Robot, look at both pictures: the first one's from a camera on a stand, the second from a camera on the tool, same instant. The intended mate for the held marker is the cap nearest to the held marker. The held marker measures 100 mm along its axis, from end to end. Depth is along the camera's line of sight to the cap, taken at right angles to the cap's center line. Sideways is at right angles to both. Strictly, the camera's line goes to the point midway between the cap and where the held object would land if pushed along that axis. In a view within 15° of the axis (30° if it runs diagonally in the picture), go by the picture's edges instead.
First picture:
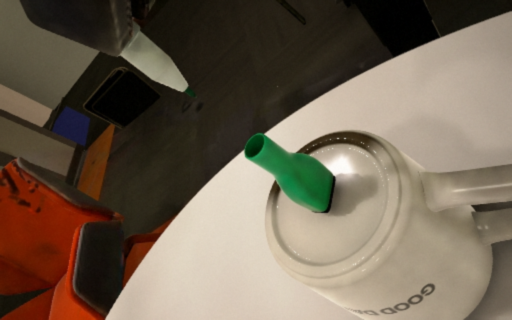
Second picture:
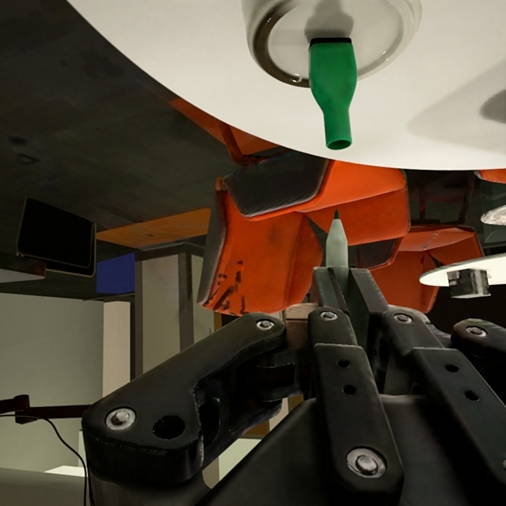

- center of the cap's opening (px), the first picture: (254, 145)
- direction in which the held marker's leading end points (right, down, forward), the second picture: [0.03, -0.98, 0.21]
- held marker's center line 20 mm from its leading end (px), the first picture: (143, 54)
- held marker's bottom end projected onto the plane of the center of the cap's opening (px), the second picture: (331, 146)
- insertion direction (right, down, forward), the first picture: [0.67, 0.43, 0.61]
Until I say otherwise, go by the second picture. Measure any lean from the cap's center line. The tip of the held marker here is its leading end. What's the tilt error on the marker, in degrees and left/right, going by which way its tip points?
4.4° right
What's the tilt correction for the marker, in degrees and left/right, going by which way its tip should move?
4.4° left
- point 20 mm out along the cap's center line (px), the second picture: (343, 190)
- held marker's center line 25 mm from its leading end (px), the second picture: (336, 268)
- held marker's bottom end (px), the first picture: (197, 98)
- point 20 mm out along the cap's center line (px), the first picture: (212, 117)
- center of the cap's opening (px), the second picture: (339, 144)
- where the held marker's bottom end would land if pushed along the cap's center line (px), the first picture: (254, 138)
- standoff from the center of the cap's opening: 0.0270 m
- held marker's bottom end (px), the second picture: (336, 208)
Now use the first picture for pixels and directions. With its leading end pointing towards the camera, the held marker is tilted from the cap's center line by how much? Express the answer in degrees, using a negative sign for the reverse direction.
+2.1
